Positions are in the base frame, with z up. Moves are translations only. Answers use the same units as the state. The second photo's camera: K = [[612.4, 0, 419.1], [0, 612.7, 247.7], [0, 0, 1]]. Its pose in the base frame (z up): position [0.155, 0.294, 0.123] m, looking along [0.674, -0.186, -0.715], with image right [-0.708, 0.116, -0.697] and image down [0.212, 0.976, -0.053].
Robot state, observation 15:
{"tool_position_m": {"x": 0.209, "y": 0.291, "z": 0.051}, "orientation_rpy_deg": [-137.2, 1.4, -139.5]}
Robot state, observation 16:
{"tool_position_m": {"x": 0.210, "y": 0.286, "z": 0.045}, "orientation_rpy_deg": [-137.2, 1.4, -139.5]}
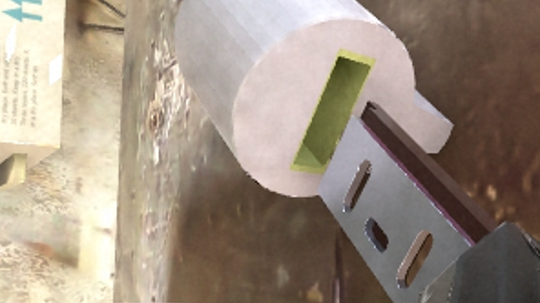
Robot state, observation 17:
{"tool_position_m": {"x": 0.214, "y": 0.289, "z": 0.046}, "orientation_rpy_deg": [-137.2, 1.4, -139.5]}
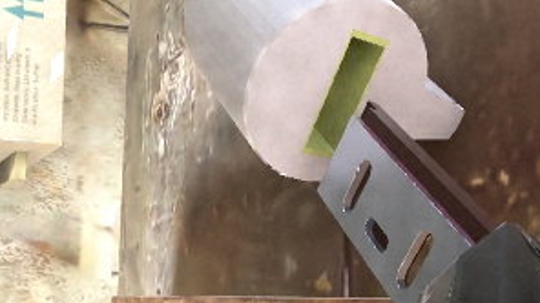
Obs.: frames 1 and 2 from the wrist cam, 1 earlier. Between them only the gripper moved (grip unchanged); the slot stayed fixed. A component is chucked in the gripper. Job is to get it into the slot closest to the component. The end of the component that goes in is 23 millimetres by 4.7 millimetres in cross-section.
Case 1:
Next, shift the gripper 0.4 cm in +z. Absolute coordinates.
{"x": 0.214, "y": 0.289, "z": 0.050}
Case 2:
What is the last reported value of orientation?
[-137.2, 1.4, -139.5]
